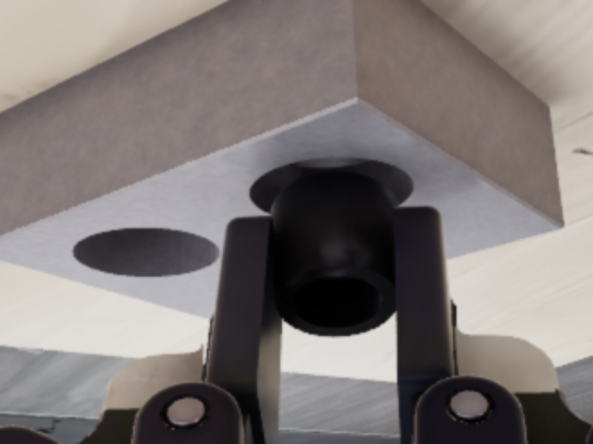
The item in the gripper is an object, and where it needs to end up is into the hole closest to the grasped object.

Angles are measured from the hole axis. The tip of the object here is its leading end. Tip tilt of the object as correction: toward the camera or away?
As correction, the tip should be tilted 19° toward the camera.
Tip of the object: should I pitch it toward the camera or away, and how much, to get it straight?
Toward, 19°
